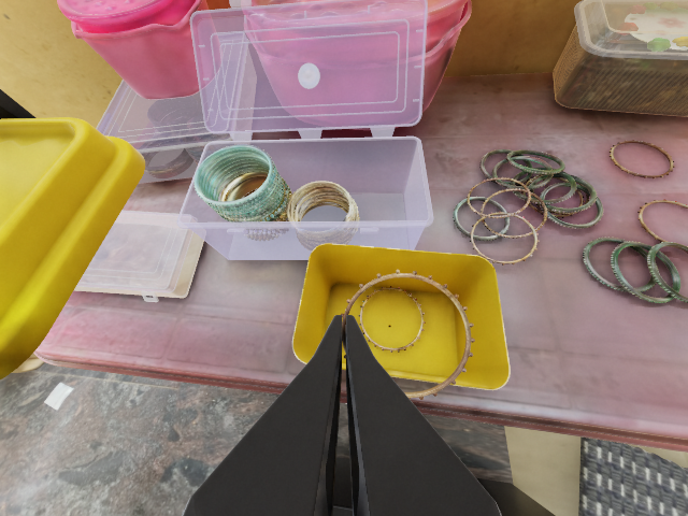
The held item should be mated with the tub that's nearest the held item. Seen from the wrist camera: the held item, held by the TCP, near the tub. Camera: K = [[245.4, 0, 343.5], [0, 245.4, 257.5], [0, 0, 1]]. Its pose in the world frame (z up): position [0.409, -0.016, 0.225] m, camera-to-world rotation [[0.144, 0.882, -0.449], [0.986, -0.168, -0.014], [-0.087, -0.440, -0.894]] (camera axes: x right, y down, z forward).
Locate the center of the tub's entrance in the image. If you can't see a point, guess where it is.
[396, 305]
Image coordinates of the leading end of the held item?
[402, 334]
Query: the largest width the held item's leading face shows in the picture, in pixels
135 px
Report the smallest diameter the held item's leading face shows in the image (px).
125 px
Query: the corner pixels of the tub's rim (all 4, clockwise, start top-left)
[314, 244], [491, 257], [510, 391], [289, 359]
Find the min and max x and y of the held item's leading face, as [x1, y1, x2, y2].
[339, 270, 472, 398]
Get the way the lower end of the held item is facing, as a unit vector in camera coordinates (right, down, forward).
[0.19, -0.05, 0.98]
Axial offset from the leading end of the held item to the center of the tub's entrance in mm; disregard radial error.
43 mm
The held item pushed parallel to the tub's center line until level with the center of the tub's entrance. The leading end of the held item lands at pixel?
[393, 346]
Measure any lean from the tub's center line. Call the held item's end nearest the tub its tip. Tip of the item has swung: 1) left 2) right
2
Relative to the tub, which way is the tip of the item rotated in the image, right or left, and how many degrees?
Right, 7 degrees
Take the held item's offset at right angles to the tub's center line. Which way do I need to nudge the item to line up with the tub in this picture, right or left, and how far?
Right, 4 mm
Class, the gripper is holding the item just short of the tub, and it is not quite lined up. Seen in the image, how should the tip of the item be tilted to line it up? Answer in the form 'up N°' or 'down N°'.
down 28°
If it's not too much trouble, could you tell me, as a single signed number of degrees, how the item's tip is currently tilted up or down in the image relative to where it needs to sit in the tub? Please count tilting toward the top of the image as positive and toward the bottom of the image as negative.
+28°
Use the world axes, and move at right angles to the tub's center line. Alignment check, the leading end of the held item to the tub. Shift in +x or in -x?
-x
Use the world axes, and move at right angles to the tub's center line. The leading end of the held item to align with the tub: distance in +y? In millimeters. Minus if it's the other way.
7
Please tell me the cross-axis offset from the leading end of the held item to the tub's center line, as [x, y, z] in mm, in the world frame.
[-23.7, 7.2, 0.0]
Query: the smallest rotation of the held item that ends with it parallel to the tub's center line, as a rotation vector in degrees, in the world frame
[-11, -27, 0]
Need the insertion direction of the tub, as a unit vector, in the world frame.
[0.00, 0.00, -1.00]
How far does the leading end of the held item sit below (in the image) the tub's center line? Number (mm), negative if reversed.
25
